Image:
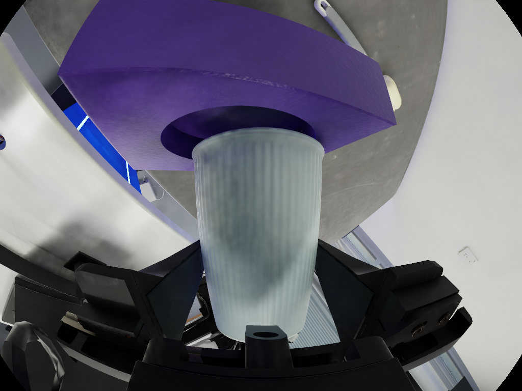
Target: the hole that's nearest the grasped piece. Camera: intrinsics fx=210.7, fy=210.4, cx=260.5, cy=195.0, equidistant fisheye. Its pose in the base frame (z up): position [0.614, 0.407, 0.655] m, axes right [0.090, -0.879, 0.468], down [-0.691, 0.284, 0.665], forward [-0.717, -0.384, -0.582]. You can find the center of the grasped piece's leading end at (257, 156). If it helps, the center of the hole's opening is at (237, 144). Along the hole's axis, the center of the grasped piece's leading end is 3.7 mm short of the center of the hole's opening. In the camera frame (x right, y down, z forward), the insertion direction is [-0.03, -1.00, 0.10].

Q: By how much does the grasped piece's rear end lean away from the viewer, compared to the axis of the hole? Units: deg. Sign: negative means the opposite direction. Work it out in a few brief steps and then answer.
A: If it were straight, the grasped piece would be seen about 74° from end-on
It's seen about 71° from end-on
Its rear end leans 74 - 71 = 3° toward the viewer, so its leading end points away from the viewer
Answer: -3
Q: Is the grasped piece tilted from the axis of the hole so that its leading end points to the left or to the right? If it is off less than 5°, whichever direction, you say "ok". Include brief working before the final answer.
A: Leading end at (257, 156)
50 mm back along its center line: (258, 236)
If it were straight, that would be at (259, 236)
The difference has a component of 1.1 px to the left
At about 1.65 px/mm, that's 1.1 / 1.65 = 0.7 mm
Its rear end leans asin(0.7 / 50) = 1° that way, so its leading end points to the right
Answer: ok
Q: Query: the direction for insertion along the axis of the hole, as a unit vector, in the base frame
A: [0.62, -0.30, -0.73]
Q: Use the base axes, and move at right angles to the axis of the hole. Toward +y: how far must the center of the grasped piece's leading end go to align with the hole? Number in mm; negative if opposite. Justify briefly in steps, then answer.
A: Move to the right ≈ -12.0 mm, along [0.06, -0.91, 0.42]
Move away from the viewer ≈ -12.6 mm, along [-0.78, -0.30, -0.54]
y: -12.0 × -0.91 + -12.6 × -0.3 = 14.7 mm
Answer: 14.7
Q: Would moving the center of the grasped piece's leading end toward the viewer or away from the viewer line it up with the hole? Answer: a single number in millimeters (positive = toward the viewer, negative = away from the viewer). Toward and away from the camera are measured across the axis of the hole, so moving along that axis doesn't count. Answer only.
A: 12.6
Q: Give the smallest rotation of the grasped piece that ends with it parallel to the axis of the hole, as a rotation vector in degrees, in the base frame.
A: [1, -2, 2]
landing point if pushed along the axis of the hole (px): (257, 150)
